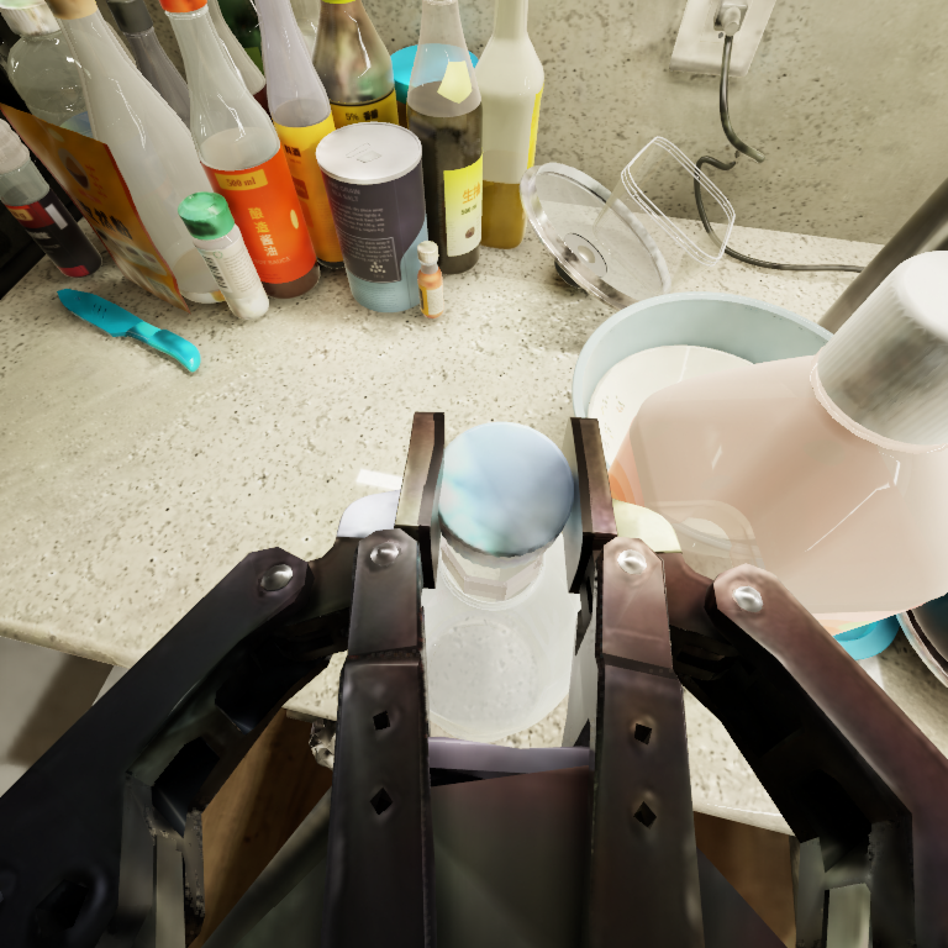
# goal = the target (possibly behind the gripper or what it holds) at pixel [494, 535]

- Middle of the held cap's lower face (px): (499, 503)
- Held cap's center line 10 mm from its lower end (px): (501, 491)
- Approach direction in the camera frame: [-0.01, 0.50, 0.87]
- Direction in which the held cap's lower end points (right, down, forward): [-0.01, 0.35, 0.94]
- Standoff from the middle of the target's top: 5 mm
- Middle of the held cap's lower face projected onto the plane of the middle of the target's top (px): (498, 513)
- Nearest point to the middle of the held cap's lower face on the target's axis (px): (494, 527)
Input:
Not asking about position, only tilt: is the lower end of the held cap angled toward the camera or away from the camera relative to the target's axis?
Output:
Away
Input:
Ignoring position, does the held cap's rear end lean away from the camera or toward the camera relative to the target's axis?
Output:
Toward
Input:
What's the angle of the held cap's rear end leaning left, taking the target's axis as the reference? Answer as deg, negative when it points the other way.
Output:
-1.2
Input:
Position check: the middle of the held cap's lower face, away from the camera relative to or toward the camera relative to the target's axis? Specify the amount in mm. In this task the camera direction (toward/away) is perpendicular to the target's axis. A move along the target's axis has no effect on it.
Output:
6 mm away
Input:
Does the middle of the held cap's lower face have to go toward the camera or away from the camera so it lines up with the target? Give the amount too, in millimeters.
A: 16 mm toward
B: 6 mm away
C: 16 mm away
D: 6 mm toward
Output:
D
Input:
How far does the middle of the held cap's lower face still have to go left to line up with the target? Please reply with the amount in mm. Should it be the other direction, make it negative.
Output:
0
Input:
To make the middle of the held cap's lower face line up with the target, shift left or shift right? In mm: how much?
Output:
0 mm
